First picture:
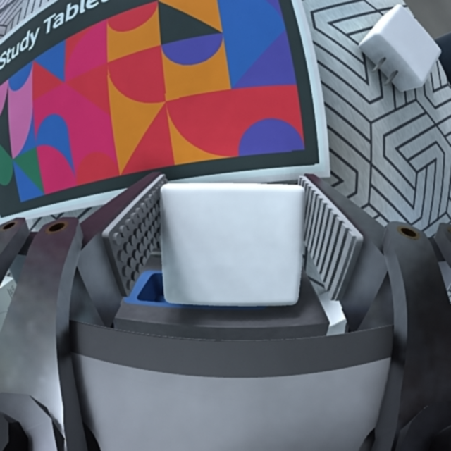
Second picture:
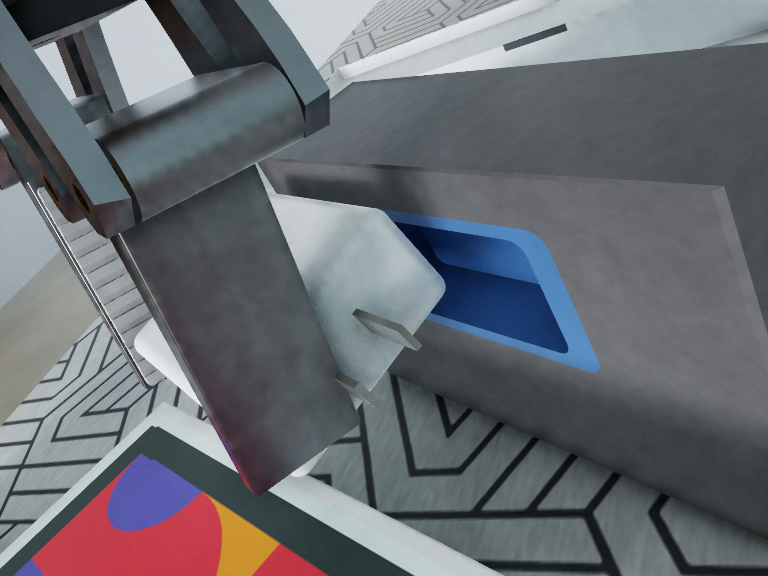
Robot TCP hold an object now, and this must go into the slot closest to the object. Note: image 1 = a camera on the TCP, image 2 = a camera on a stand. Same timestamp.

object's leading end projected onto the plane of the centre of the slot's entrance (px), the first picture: [231, 305]
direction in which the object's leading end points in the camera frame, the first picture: [-0.01, 0.99, 0.12]
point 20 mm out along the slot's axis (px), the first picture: [193, 255]
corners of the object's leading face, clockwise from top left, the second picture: [262, 187], [382, 204], [453, 285], [325, 251]
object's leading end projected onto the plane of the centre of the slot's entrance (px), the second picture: [367, 216]
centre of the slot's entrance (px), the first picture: [196, 288]
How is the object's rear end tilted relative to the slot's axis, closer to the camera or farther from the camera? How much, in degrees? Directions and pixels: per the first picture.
farther, 11°
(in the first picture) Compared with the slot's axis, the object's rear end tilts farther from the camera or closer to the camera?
farther
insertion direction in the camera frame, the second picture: [0.69, -0.63, 0.36]
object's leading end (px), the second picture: [349, 231]
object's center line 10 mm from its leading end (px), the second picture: [322, 264]
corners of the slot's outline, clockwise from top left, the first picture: [152, 272], [251, 274], [254, 305], [134, 300]
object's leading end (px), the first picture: [231, 295]
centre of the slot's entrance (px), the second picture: [446, 277]
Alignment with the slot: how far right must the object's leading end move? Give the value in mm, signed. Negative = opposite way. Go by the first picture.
-17.2
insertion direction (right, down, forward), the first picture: [0.03, 0.95, 0.31]
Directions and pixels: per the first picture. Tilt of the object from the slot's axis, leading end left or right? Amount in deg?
left, 3°
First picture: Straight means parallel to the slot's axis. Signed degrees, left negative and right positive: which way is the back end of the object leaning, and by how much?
+3°
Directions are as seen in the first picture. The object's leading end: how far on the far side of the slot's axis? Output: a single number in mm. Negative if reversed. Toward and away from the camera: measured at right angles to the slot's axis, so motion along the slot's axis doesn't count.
-17.6
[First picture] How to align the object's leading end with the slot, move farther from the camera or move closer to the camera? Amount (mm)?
farther, 17.6 mm
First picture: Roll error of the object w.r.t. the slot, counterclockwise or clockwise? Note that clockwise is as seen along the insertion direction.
counterclockwise
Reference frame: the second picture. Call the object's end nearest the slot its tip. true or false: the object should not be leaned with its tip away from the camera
false
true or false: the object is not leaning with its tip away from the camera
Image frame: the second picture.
true
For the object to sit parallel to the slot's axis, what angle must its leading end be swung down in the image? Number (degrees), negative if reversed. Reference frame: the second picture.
10
